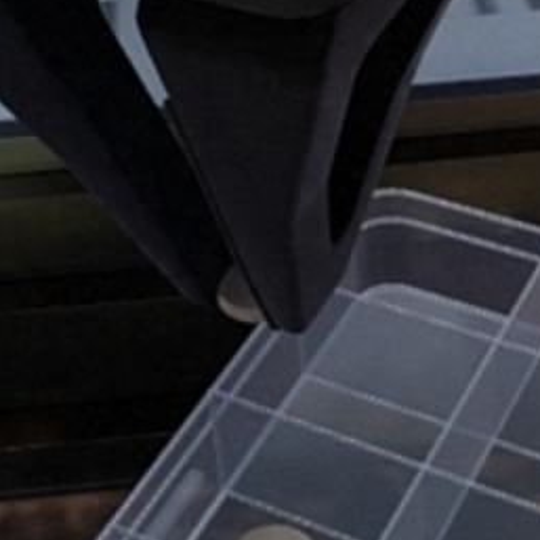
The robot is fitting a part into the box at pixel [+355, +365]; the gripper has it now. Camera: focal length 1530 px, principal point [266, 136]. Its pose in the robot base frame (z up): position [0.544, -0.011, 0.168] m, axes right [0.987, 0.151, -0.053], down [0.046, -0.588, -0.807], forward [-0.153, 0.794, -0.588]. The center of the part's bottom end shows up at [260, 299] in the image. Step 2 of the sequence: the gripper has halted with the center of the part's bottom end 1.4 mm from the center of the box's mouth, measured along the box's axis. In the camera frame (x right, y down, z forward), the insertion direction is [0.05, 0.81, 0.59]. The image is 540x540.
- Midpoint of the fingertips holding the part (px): [264, 290]
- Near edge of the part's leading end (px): [260, 329]
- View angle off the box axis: 45°
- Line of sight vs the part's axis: 47°
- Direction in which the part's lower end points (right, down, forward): [0.06, 0.80, 0.59]
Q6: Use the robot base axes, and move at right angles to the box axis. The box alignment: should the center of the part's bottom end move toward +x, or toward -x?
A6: +x
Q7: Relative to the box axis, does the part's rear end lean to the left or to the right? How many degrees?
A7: 0°
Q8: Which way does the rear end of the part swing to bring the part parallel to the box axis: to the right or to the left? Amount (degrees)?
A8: 0°
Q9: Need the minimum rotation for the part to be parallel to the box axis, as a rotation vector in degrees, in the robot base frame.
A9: [-1, 0, 0]
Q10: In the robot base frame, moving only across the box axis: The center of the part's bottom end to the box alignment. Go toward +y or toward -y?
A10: -y
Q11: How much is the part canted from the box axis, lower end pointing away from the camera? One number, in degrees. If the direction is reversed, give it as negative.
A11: 1
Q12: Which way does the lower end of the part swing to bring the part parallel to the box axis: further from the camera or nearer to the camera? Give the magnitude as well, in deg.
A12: 1° nearer
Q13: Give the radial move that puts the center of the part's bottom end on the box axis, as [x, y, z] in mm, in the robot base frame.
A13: [14.5, -10.2, 0.0]
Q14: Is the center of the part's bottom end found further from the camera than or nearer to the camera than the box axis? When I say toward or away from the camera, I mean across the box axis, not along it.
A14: Further
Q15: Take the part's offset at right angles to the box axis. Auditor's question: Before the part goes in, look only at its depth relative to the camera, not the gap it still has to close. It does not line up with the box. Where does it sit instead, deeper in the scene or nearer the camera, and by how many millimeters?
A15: Deeper in the scene, 12.5 mm
